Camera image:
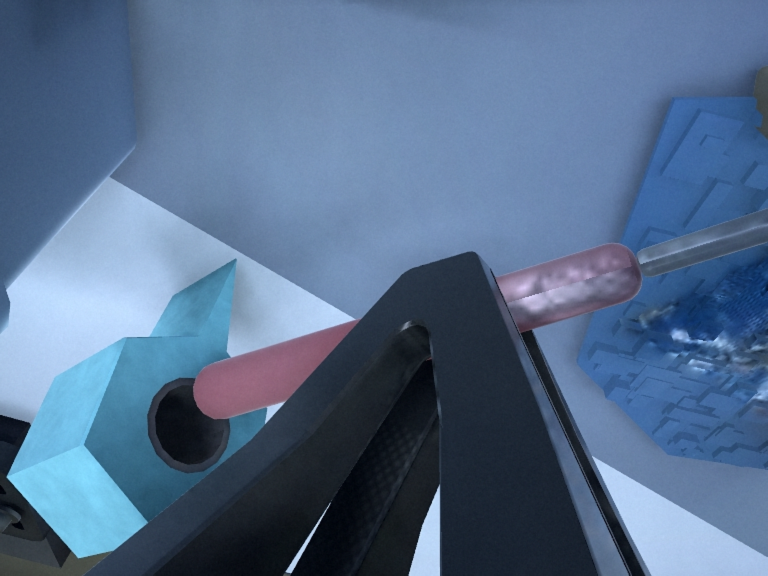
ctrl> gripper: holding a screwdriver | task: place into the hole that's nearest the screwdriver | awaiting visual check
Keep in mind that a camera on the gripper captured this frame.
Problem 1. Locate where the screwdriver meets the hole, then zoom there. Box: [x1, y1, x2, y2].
[90, 300, 320, 530]
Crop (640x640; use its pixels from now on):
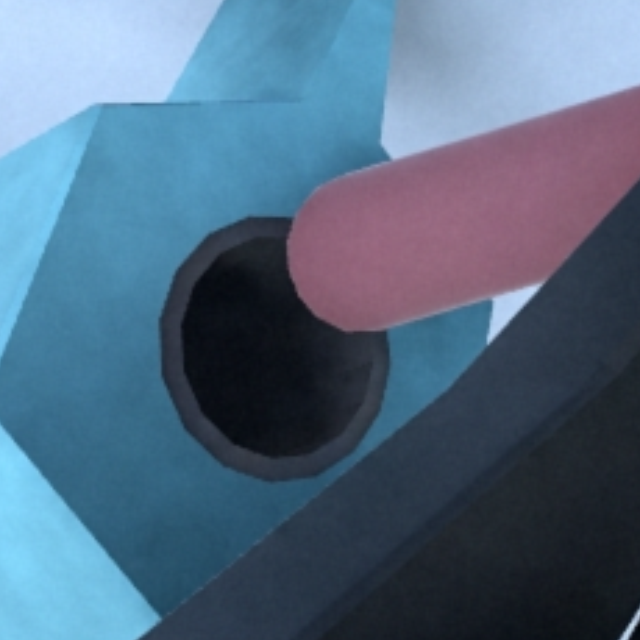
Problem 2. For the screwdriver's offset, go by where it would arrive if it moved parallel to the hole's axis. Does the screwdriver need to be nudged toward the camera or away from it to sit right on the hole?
Toward it
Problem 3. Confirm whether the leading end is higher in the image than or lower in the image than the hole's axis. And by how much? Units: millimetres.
Higher, 4 mm
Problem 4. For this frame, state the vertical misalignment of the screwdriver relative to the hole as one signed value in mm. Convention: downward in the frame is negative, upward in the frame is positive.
+4 mm
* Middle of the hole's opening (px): x=282, y=344
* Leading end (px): x=336, y=259
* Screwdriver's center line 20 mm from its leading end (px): x=529, y=200
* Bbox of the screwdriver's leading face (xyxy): [275, 188, 393, 332]
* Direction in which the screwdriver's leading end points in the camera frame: [-0.82, 0.30, 0.48]
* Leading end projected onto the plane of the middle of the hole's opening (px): x=325, y=264
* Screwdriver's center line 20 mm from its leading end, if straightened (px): x=522, y=181
